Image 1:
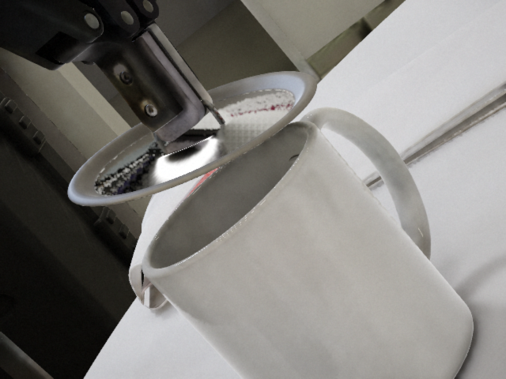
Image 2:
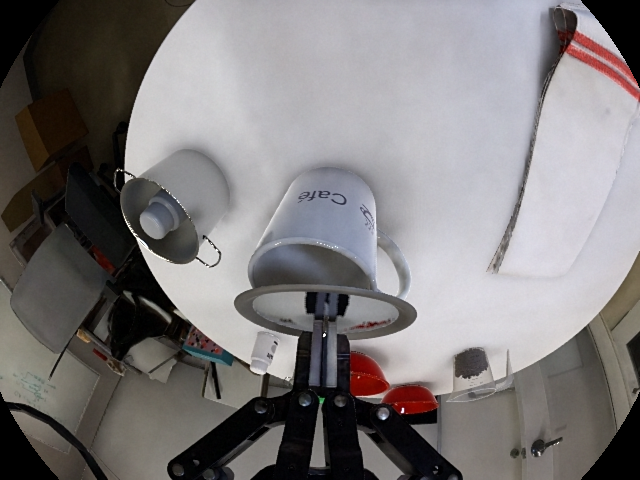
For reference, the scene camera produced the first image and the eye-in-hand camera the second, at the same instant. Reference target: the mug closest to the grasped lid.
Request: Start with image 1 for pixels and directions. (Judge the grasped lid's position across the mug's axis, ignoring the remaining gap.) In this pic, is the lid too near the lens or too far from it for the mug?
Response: Too far

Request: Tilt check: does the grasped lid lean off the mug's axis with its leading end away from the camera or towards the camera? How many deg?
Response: Away, 5.0°

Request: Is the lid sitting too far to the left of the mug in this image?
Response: No

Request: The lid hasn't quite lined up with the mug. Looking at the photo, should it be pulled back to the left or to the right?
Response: It should be pulled back to the left.

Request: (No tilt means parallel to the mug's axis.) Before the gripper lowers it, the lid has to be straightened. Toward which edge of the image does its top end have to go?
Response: Left
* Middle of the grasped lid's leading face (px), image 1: [194, 141]
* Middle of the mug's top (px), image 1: [225, 194]
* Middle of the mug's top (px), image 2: [309, 290]
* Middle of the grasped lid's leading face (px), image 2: [325, 316]
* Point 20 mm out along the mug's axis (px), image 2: [302, 317]
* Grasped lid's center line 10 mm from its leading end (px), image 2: [323, 333]
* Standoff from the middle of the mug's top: 19.5 mm
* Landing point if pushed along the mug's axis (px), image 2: [329, 289]
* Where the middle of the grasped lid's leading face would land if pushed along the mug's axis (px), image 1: [228, 180]
